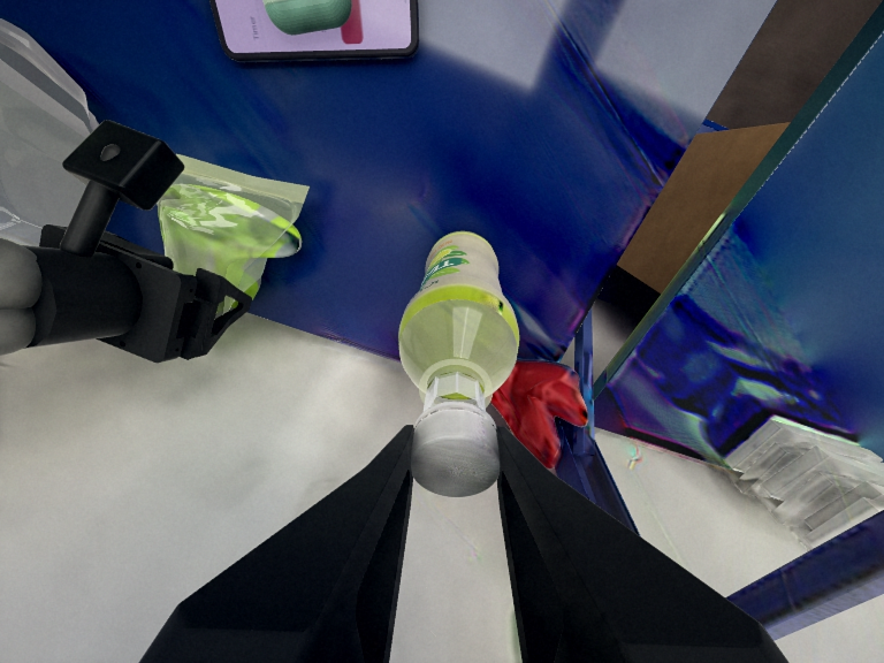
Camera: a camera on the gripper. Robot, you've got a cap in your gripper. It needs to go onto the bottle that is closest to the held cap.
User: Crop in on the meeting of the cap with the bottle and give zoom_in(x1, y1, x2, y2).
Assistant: zoom_in(390, 370, 510, 490)
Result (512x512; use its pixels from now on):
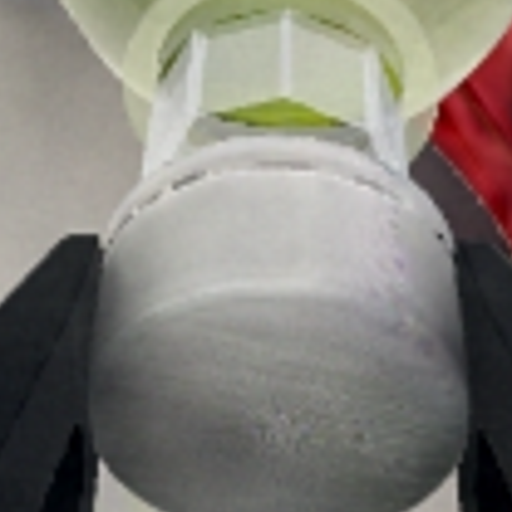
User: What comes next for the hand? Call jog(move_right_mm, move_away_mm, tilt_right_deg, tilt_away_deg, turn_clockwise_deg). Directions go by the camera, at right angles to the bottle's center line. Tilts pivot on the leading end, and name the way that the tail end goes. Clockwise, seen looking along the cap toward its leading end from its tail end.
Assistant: jog(-0.3, -1.8, -1, 0, 0)
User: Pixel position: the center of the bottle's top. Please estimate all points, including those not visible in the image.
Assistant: (276, 189)
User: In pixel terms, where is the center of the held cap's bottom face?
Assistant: (278, 270)
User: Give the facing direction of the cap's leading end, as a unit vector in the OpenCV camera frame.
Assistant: [0.05, -0.48, 0.88]
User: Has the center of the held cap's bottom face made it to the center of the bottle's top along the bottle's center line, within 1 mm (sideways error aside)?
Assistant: no
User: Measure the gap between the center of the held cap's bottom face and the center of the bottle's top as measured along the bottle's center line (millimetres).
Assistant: 8 mm
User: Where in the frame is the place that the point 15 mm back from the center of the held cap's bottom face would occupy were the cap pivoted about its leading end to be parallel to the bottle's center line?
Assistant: (274, 416)
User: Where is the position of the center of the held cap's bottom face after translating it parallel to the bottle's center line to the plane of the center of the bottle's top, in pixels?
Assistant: (279, 204)
